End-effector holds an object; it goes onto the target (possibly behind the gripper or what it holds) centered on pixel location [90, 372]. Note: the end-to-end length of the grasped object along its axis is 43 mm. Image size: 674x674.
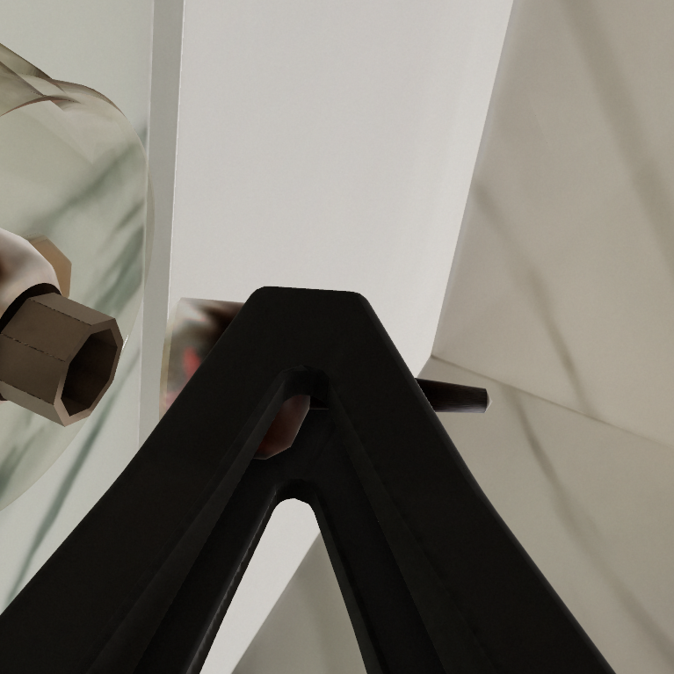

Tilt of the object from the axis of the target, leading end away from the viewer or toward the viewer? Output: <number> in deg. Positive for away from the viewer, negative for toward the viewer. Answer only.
-15.1
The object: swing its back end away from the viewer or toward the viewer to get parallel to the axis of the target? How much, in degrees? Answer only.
Toward, 15.1°
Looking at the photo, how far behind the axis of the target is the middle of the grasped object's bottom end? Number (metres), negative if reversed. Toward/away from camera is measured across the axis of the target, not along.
0.0003
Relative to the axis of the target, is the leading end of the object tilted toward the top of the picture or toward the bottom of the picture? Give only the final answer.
Down
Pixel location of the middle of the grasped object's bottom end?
(167, 372)
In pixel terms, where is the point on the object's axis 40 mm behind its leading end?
(467, 398)
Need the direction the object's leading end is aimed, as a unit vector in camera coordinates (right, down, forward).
[-1.00, -0.09, 0.01]
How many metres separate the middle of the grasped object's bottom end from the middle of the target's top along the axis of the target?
0.0101 m
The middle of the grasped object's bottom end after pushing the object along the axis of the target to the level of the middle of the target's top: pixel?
(103, 345)
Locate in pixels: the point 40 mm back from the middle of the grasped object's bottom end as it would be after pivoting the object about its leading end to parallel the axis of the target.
(450, 494)
